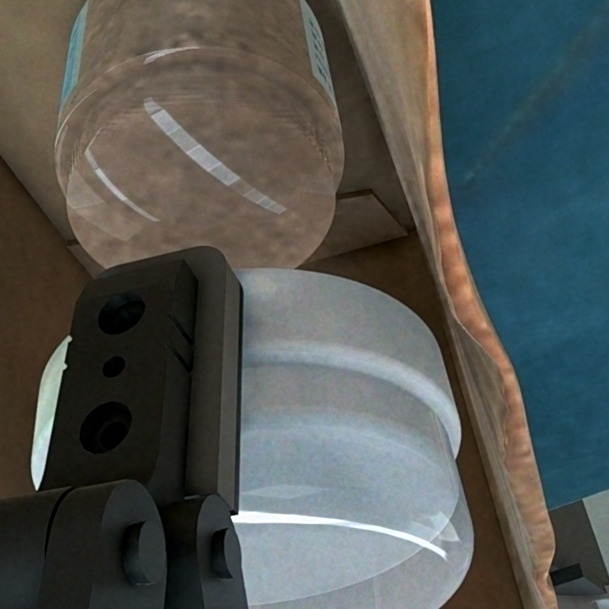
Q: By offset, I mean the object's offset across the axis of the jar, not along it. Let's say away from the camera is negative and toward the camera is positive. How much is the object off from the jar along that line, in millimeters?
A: +7.6 mm
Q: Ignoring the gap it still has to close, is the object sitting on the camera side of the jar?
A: Yes
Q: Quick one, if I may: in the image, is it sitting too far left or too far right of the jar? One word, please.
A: right
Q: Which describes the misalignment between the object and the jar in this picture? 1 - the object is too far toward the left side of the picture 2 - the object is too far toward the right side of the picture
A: 2
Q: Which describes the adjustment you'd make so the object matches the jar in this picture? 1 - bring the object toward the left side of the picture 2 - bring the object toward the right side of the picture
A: 1
